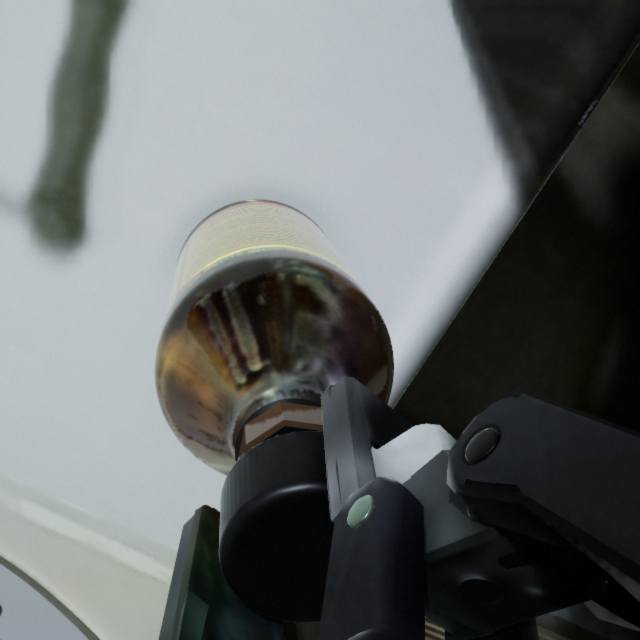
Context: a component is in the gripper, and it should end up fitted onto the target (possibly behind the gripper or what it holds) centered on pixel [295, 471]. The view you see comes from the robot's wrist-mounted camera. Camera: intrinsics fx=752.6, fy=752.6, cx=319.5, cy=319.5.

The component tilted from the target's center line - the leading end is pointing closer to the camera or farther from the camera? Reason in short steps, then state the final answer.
If it were straight, the component would be seen about 31° from end-on
It's seen about 39° from end-on
Its tail end leans 39 - 31 = 8° farther from the camera, so its leading end points closer to the camera
=> closer

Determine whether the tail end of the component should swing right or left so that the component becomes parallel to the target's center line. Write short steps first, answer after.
Leading end at (305, 500)
10 mm back along its center line: (308, 537)
If it were straight, that would be at (311, 531)
The difference has a component of 4.4 px left
At about 5.83 px/mm, that's 4.4 / 5.83 = 0.8 mm
Its tail end leans asin(0.8 / 10) = 5° that way, so its leading end points right
=> right

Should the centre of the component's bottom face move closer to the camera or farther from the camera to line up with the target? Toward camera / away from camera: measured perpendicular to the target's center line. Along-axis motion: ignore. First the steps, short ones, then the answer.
Leading end at (305, 500), target at (295, 471)
Gap along the axis ≈ 25.1 mm
Pushed straight on, it lands at (292, 440)
Its miss has a component of 31.4 px closer to the camera
Scale that way ≈ 4.13 px/mm
Offset = 31.4 / 4.13 = 7.6 mm
=> farther

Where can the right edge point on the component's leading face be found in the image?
(388, 487)

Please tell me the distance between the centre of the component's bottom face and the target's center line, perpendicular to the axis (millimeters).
7.7
